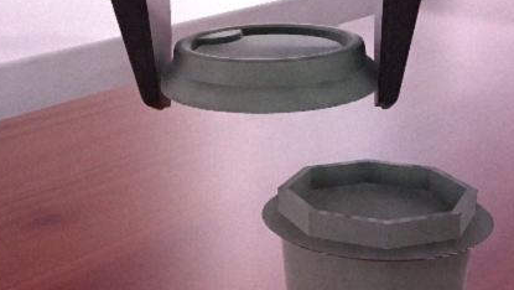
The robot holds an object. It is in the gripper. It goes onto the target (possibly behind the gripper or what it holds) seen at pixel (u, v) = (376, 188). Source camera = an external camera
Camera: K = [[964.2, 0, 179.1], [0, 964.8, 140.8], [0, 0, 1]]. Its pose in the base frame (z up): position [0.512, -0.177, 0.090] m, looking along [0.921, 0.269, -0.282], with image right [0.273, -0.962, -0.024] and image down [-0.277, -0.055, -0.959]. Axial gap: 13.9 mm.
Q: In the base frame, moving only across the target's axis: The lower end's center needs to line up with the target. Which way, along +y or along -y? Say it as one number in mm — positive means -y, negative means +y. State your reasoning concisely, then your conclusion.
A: Move right ≈ 17.3 mm, along [0.13, -0.99, 0.00]
Move farther from the camera ≈ -11.4 mm, along [0.99, 0.13, 0.00]
y: 17.3 × -0.99 + -11.4 × 0.13 = -18.6 mm
So: +18.6

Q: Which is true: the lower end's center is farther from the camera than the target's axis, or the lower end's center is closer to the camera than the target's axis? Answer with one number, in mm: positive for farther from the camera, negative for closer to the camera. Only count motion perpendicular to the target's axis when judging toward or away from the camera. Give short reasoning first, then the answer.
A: Lower end at (269, 83), target at (376, 188)
Gap along the axis ≈ 13.9 mm
Pushed straight on, it lands at (268, 163)
Its miss has a component of 22.1 px farther from the camera
Scale that way ≈ 1.94 px/mm
Offset = 22.1 / 1.94 = 11.4 mm
So: +11.4

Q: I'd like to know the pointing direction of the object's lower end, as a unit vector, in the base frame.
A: [0.03, -0.02, -1.00]

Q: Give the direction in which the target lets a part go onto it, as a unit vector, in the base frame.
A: [0.00, 0.00, -1.00]

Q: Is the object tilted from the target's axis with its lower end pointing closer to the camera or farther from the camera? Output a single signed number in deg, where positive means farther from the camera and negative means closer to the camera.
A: +1

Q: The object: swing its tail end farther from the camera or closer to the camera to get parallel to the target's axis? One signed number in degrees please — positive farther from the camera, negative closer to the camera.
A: +1

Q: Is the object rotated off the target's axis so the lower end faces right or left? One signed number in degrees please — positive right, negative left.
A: +1

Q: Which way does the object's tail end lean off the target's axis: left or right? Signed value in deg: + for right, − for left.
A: -1

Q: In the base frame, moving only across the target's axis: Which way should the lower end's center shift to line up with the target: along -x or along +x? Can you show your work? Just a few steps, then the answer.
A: Move right ≈ 17.3 mm, along [0.13, -0.99, 0.00]
Move farther from the camera ≈ -11.4 mm, along [0.99, 0.13, 0.00]
x: 17.3 × 0.13 + -11.4 × 0.99 = -9.0 mm
So: -x

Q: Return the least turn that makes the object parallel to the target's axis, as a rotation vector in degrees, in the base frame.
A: [1, 1, 0]

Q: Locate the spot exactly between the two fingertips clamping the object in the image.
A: (274, 105)

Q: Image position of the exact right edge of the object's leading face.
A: (380, 82)

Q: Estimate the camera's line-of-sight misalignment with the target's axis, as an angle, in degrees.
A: 71°

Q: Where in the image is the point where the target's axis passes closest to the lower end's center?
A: (379, 101)

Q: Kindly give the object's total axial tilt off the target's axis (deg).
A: 2°
